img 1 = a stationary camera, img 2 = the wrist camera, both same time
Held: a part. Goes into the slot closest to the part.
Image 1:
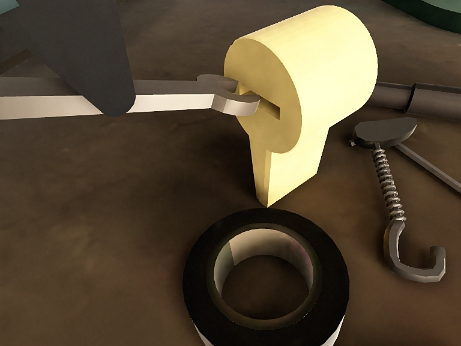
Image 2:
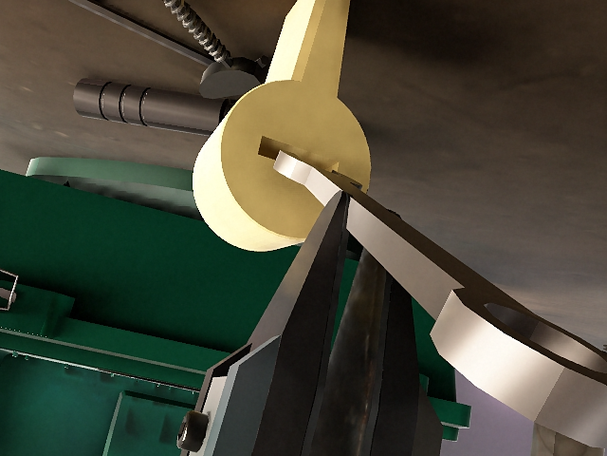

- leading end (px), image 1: (246, 93)
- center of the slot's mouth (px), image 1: (258, 100)
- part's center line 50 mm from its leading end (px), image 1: (103, 95)
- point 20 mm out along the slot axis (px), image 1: (212, 124)
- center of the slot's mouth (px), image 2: (299, 158)
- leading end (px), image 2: (310, 169)
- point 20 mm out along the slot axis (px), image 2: (330, 137)
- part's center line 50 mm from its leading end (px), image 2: (365, 216)
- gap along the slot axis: 3.0 mm
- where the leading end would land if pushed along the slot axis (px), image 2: (306, 172)
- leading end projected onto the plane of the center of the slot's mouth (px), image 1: (253, 90)
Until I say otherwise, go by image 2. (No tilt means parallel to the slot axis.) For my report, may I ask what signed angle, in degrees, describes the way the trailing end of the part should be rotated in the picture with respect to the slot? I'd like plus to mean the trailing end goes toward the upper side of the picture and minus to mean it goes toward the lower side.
+23°
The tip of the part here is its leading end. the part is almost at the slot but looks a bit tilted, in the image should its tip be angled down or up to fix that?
its tip should be angled down.
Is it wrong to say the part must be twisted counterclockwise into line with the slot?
No
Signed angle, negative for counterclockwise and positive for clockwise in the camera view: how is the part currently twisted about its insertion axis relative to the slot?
5°
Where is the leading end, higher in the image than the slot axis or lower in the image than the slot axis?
lower
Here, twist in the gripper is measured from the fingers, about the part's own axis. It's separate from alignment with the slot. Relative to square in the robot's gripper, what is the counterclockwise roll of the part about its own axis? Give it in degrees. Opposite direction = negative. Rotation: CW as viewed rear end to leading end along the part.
1
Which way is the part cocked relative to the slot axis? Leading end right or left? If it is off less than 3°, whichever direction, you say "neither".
right
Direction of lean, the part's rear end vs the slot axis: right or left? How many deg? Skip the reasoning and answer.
left, 10°
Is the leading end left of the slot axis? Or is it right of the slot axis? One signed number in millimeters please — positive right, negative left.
1.8
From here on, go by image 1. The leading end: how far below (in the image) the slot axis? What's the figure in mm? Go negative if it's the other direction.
-4.1
